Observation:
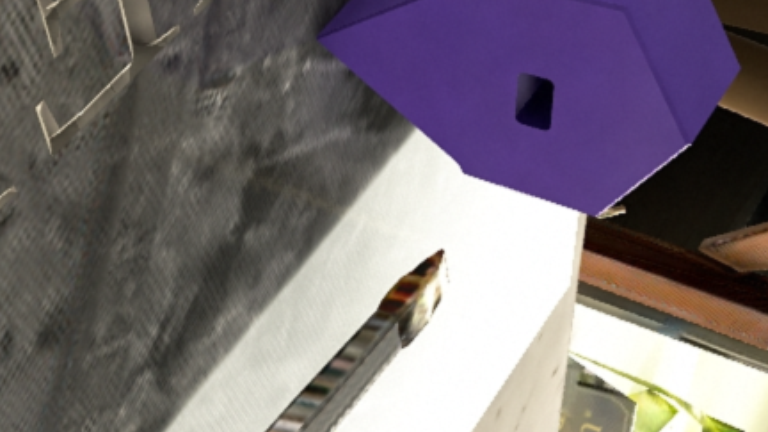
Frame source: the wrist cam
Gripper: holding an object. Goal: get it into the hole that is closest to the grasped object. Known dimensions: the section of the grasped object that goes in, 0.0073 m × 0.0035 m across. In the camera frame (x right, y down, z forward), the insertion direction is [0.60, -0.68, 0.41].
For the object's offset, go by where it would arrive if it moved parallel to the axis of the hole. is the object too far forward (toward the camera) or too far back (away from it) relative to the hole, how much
too far forward, 3.1 mm
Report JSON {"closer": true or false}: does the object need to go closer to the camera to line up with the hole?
{"closer": false}
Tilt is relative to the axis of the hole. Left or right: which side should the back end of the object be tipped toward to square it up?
Right
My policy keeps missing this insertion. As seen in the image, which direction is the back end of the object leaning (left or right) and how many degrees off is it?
Left, 4 degrees
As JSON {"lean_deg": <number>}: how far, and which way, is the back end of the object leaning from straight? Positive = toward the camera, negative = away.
{"lean_deg": -7}
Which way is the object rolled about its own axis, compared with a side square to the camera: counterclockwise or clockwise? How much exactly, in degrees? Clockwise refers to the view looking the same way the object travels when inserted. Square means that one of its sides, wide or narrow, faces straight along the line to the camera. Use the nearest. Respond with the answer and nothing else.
Counterclockwise, 29 deg
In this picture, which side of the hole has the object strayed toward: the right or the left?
It has strayed toward the right.
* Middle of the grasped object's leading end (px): [445, 265]
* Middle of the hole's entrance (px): [534, 102]
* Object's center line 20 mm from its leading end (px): [343, 382]
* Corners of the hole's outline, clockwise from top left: [517, 71], [554, 81], [550, 132], [514, 121]
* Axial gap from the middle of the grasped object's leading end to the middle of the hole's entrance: 32.6 mm
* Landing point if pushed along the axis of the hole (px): [566, 102]
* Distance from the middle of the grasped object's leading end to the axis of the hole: 4.6 mm
